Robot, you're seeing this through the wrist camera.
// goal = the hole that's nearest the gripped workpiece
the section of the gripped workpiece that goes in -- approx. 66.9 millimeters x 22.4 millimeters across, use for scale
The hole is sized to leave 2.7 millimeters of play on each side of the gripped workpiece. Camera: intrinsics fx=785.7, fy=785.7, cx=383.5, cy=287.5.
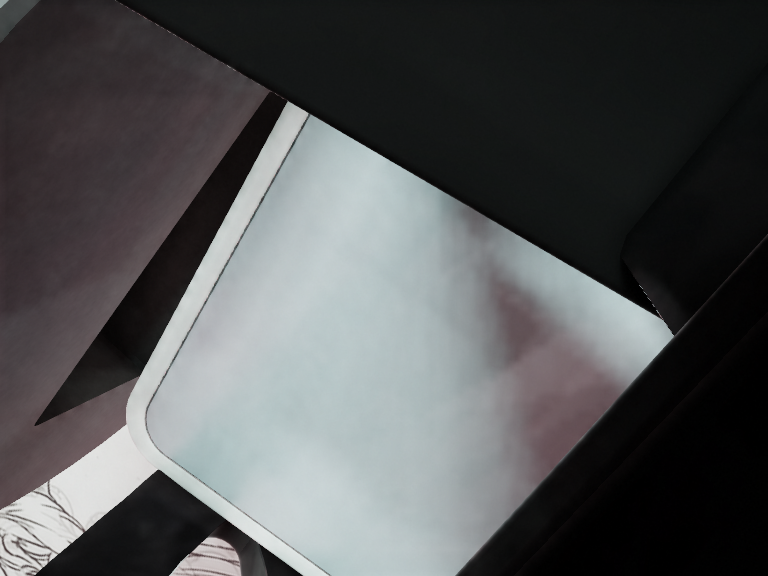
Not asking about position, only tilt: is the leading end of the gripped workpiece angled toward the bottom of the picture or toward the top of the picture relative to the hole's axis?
Down

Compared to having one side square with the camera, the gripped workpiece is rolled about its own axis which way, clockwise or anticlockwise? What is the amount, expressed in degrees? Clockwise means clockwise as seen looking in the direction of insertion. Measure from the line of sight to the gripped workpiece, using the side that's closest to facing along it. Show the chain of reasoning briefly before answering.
Across its leading end, its midline runs from (158, 386) to (363, 15)
Square to the camera, that would run from (115, 409) to (381, 36)
So it's rolled about 25° anticlockwise
Answer: 25° anticlockwise

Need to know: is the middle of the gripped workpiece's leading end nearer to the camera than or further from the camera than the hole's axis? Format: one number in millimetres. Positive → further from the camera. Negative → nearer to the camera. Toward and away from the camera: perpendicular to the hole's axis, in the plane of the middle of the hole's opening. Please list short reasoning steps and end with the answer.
Leading end at (249, 221), hole at (232, 208)
Gap along the axis ≈ 3.4 mm
Pushed straight in, it lands at (230, 205)
Its miss has a component of 3.7 px nearer to the camera
Scale that way ≈ 2.25 px/mm
Offset = 3.7 / 2.25 = 1.6 mm
Answer: -1.6

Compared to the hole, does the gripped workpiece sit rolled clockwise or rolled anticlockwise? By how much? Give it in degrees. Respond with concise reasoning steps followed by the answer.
Across its leading end, its midline runs from (158, 386) to (363, 15)
Matched to the hole, that would run from (144, 395) to (372, 18)
So it's rolled about 7° anticlockwise
Answer: 7° anticlockwise

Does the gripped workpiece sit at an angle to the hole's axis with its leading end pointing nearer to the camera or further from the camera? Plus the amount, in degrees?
1° nearer

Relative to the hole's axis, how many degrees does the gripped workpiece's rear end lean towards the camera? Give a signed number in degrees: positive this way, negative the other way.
-1
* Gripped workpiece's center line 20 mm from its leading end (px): (373, 308)
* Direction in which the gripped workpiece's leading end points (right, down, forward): [-0.82, -0.57, 0.06]
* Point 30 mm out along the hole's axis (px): (400, 356)
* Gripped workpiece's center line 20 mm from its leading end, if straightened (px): (363, 321)
